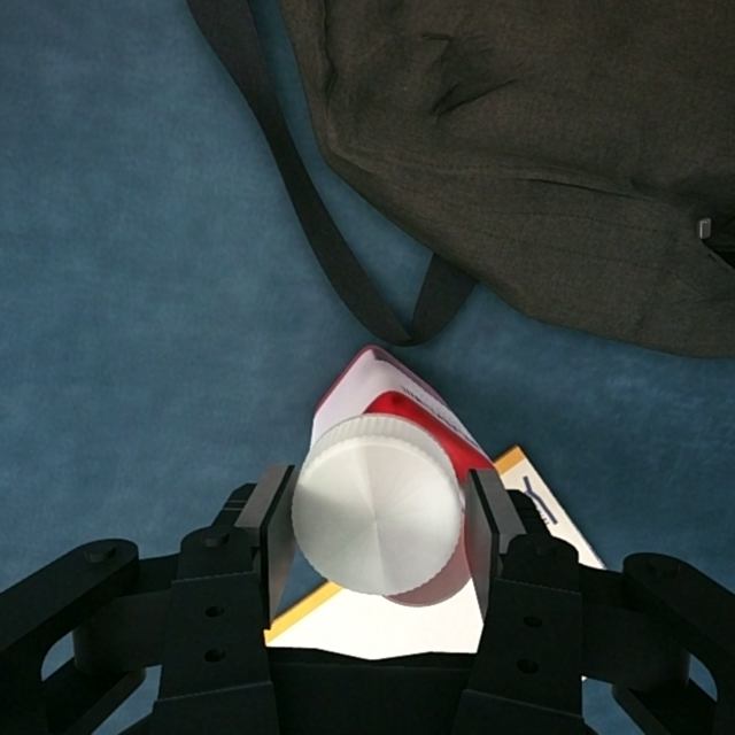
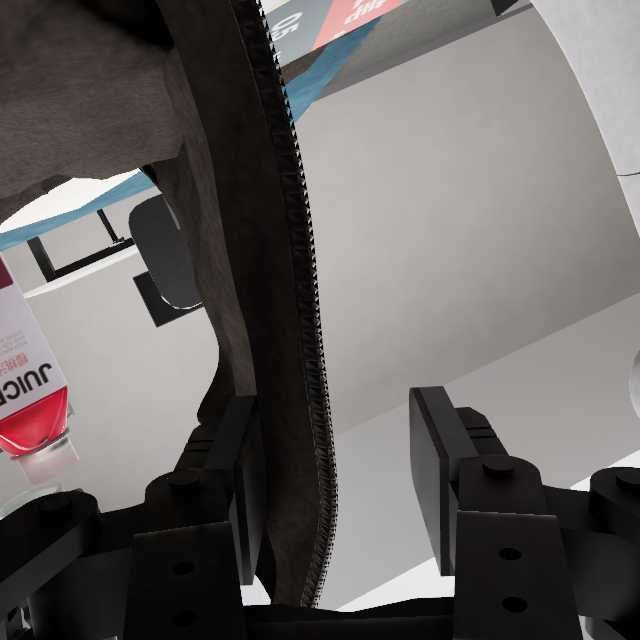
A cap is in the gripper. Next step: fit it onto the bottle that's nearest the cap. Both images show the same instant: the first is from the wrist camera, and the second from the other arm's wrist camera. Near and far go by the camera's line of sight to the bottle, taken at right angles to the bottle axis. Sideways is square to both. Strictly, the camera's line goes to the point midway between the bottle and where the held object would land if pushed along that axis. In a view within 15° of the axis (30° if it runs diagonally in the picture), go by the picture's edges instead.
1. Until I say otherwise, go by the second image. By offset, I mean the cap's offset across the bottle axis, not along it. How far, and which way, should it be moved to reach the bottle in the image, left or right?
20.4 mm right
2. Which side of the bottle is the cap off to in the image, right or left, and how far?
Left, 20.4 mm
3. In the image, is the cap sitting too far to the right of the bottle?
No
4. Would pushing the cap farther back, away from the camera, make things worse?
No
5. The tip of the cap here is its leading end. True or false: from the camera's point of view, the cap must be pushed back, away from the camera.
True
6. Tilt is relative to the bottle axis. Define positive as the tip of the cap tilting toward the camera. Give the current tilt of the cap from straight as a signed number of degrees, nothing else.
5
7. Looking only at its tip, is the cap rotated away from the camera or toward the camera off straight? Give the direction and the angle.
Toward the camera, 5°
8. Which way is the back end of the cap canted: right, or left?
It's canted left.
